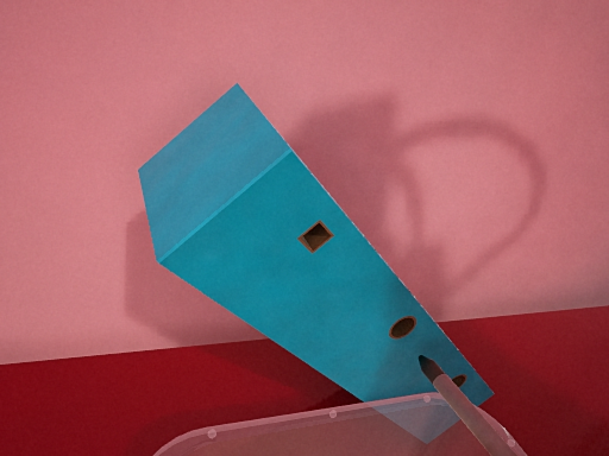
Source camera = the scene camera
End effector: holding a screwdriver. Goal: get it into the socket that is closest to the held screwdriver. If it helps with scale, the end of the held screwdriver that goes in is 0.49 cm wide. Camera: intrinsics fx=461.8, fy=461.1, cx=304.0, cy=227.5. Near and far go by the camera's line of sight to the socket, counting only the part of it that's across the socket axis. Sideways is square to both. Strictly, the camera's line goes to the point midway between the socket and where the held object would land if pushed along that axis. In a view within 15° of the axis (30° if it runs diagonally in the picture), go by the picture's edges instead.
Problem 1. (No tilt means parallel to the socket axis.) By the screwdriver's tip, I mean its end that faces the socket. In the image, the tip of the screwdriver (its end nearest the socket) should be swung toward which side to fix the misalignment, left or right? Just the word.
right

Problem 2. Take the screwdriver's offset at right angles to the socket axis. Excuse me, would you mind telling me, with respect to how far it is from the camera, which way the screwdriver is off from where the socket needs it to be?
Too far from the camera

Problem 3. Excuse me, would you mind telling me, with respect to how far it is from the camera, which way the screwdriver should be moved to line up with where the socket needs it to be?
Nearer the camera
